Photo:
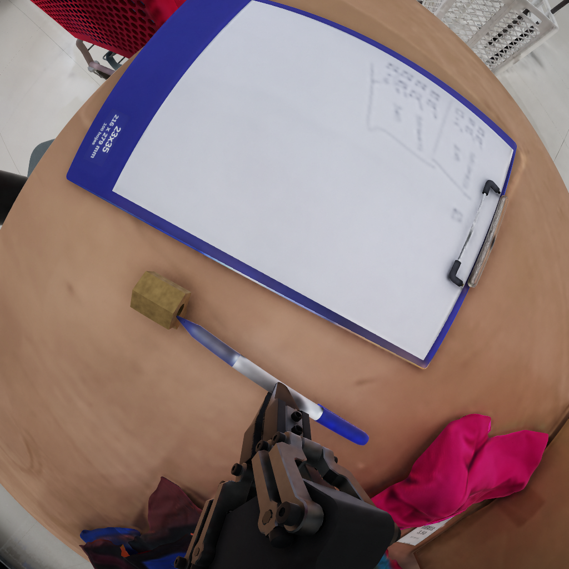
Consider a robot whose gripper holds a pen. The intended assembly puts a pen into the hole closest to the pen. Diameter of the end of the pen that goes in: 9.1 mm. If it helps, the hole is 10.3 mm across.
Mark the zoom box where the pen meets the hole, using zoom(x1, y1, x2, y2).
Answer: zoom(140, 280, 240, 380)
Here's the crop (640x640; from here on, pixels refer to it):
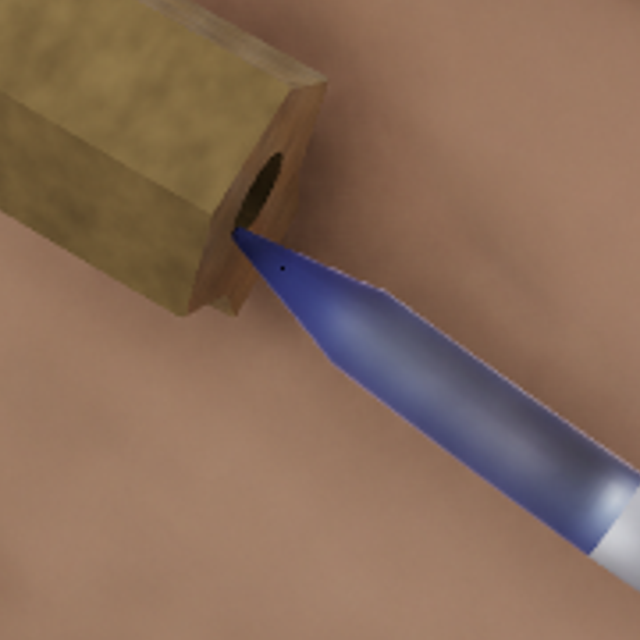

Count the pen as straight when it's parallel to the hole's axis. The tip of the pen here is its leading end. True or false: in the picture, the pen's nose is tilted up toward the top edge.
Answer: True

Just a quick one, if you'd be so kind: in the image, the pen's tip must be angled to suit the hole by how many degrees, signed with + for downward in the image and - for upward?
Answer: +9°

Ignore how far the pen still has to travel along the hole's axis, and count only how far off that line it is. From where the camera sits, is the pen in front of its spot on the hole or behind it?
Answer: in front

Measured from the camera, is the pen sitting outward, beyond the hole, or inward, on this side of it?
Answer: Inward

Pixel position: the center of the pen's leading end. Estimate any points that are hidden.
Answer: (235, 232)

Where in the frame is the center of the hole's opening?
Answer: (257, 196)

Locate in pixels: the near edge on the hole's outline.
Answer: (248, 190)

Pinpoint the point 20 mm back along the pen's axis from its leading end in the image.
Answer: (392, 352)

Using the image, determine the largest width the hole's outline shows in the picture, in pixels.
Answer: 100

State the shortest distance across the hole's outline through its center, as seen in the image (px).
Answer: 21

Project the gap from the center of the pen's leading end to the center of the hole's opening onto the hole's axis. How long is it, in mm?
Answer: 0.4 mm

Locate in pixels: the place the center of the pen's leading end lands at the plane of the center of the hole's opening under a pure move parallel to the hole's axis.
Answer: (231, 230)

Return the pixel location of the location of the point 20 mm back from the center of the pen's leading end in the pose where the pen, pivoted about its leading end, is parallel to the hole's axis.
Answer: (407, 327)

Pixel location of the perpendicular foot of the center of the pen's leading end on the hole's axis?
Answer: (261, 198)

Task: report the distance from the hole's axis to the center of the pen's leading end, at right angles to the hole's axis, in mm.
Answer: 5.5
